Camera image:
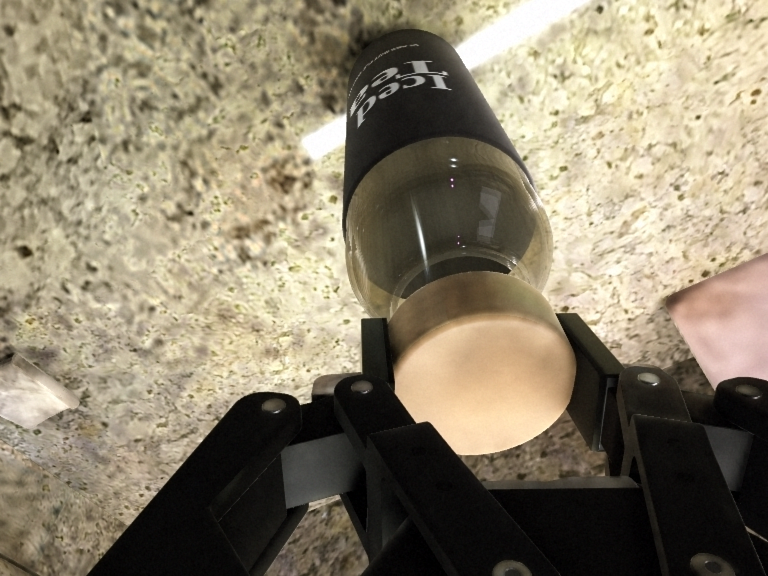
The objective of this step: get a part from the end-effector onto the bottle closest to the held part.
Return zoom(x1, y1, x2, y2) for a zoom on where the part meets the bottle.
zoom(340, 220, 580, 460)
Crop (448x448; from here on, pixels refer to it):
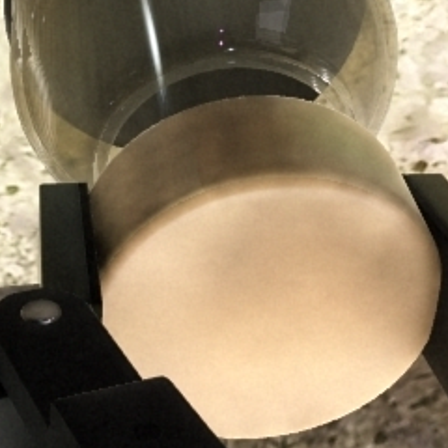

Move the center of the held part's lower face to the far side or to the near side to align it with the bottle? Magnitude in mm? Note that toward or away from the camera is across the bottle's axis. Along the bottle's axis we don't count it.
near side, 8.6 mm

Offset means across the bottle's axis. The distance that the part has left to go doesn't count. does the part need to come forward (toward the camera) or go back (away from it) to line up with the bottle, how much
forward, 8.6 mm

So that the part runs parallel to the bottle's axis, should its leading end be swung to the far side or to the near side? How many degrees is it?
near side, 1°

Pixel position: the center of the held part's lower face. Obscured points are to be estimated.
[240, 227]

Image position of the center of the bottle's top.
[227, 171]

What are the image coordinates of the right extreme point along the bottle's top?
[363, 138]

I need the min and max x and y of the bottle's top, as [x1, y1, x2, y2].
[94, 56, 363, 270]

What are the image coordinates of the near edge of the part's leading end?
[207, 94]

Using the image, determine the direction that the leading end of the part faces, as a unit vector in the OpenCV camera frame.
[-0.05, -0.55, 0.84]

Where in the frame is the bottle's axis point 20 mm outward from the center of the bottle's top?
[249, 258]

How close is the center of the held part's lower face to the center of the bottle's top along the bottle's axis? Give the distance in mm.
3.3 mm

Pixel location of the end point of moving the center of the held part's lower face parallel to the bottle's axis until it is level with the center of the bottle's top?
[237, 213]

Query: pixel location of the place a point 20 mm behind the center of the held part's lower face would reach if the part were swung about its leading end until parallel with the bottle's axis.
[263, 319]

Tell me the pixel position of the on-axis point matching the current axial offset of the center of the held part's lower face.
[231, 184]
